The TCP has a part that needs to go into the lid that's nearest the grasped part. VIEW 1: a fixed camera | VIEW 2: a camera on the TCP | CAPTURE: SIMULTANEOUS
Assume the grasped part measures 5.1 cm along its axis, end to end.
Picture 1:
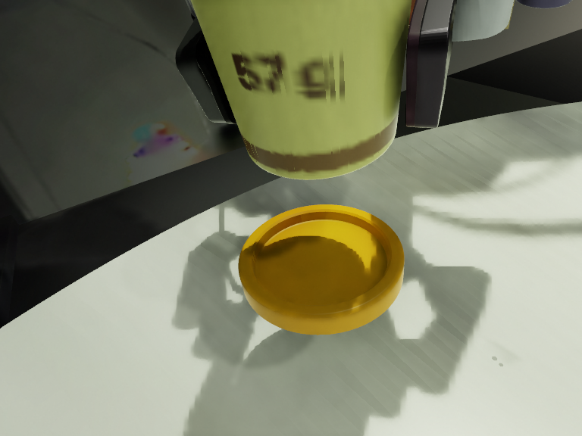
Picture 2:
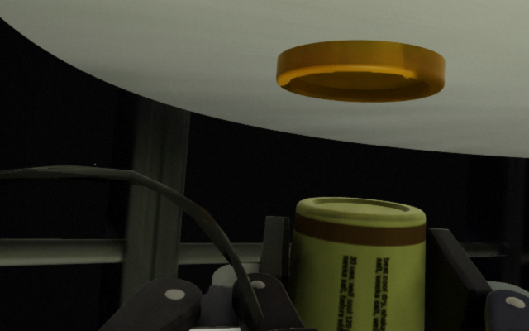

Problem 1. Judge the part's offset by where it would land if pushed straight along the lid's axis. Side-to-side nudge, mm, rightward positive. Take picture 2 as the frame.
-2.8 mm
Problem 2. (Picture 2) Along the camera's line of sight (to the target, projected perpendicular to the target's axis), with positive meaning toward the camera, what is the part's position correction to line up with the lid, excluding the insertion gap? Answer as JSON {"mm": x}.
{"mm": -3.6}
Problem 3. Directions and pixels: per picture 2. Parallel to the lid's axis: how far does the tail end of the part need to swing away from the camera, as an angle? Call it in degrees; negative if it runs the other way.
-7
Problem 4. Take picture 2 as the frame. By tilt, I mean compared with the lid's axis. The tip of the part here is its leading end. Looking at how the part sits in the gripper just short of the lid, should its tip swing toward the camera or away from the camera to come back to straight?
Its tip should swing 7° away from the camera.
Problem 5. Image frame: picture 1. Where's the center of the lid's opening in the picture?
x=318, y=250
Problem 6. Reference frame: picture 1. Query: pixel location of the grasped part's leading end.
x=319, y=137
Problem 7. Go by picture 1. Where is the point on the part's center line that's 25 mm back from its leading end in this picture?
x=308, y=34
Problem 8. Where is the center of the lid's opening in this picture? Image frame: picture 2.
x=358, y=87
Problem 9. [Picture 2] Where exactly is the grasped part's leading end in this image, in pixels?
x=360, y=204
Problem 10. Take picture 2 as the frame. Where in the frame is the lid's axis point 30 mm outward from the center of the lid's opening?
x=352, y=184
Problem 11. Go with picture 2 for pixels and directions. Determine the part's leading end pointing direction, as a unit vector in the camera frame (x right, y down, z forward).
[0.05, -1.00, -0.07]
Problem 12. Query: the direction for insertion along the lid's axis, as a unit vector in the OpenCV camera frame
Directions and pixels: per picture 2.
[0.07, -1.00, 0.06]
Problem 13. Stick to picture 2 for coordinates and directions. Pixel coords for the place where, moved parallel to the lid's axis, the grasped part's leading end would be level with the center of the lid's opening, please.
x=367, y=85
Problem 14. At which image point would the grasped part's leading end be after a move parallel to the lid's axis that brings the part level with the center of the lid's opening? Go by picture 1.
x=329, y=243
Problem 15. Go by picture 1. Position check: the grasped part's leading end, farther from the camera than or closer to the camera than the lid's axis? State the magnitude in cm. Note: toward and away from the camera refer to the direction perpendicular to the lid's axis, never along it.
farther, 0.31 cm
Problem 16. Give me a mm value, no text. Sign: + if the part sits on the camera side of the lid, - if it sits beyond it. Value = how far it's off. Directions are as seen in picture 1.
-3.1
